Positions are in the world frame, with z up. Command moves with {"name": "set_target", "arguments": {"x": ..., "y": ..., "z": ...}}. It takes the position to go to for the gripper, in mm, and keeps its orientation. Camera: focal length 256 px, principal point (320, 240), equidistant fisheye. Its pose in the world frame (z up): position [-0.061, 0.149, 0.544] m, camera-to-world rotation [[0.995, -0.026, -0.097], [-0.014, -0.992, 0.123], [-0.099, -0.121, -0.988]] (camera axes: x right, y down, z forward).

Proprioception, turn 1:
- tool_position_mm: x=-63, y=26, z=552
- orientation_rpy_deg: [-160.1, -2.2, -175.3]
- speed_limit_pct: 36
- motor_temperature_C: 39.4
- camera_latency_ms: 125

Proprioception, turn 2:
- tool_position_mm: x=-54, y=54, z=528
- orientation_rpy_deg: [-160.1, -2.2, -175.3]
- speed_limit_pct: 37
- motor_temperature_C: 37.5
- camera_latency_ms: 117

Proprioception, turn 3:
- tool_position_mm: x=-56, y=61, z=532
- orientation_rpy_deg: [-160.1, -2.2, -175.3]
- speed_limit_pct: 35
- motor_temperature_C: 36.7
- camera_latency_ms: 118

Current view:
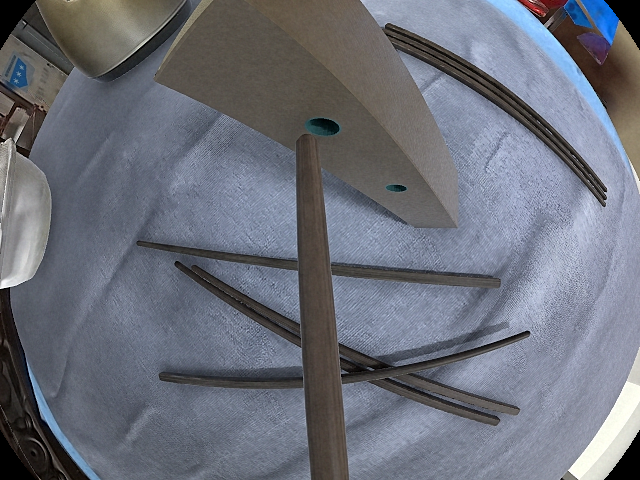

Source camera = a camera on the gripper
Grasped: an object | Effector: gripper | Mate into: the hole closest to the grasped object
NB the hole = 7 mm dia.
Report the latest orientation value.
[-160.1, -2.2, -175.3]
